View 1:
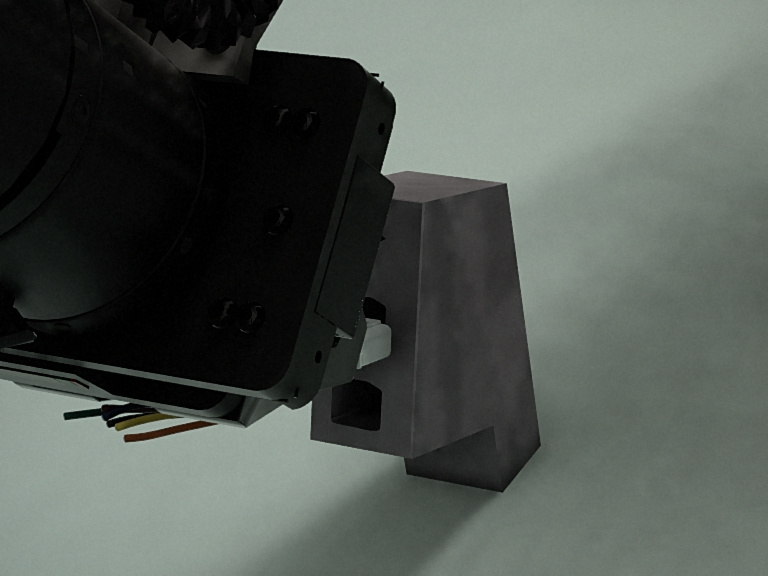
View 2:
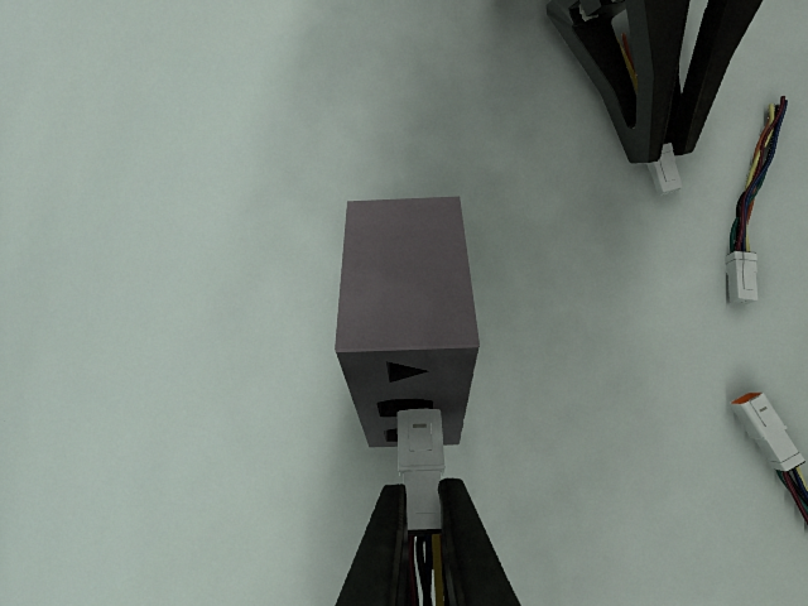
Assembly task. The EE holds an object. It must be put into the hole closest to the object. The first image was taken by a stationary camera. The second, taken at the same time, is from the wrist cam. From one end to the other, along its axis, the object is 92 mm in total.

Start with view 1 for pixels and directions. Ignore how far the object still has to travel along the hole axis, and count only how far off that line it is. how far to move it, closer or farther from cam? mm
farther, 2 mm
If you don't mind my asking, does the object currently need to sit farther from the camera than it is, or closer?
farther
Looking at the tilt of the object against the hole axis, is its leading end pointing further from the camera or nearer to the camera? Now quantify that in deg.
0 degrees
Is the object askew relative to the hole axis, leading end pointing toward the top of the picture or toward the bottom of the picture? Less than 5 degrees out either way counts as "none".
none
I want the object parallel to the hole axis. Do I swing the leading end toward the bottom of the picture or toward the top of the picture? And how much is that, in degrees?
1 degree down
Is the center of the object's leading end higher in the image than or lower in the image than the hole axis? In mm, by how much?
4 mm lower
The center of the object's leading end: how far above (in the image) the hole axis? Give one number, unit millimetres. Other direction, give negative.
-4
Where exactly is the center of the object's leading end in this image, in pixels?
(370, 336)
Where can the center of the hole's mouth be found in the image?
(360, 320)
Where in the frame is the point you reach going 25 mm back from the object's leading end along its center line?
(315, 356)
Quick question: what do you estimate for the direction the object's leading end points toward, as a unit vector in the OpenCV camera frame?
[0.49, -0.16, 0.86]
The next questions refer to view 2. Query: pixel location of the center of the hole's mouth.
(405, 408)
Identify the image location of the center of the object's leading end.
(418, 414)
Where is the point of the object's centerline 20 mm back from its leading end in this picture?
(423, 500)
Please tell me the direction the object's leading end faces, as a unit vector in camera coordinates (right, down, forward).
[-0.03, -0.83, 0.56]
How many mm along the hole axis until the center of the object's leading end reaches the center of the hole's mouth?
0 mm
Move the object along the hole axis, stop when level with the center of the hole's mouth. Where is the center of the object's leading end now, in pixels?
(418, 412)
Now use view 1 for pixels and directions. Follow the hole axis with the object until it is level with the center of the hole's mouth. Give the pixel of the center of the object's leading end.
(371, 336)
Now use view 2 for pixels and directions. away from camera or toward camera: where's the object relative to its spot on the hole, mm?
away from camera, 3 mm
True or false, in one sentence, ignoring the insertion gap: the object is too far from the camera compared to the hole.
True, it is too far from the camera.
